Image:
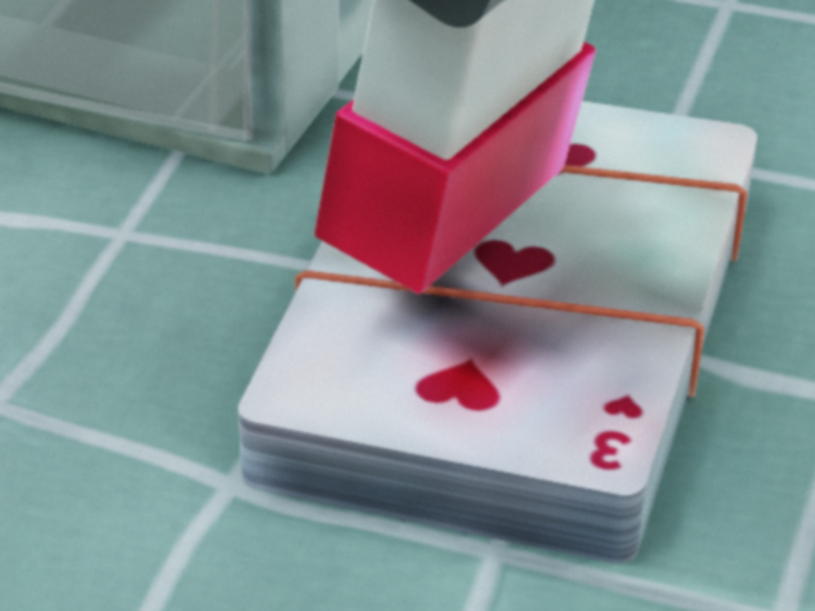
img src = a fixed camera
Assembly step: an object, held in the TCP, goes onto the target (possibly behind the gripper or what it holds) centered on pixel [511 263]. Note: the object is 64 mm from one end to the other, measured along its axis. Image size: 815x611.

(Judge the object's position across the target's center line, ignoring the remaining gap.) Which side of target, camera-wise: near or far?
Near.

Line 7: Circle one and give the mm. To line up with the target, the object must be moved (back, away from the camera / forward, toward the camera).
Back, away from the camera, 5.4 mm

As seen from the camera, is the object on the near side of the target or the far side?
near

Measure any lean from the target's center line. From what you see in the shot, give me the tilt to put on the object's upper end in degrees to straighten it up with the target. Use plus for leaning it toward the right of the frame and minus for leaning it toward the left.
-9°

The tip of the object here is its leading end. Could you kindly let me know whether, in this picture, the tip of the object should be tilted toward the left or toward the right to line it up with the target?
The tip should be tilted toward the right.

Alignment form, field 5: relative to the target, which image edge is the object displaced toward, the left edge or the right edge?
Left edge

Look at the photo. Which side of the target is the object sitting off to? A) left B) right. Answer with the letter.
A

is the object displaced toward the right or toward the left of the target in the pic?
toward the left

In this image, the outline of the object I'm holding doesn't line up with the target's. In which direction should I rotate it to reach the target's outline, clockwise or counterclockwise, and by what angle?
Counterclockwise, 18°.
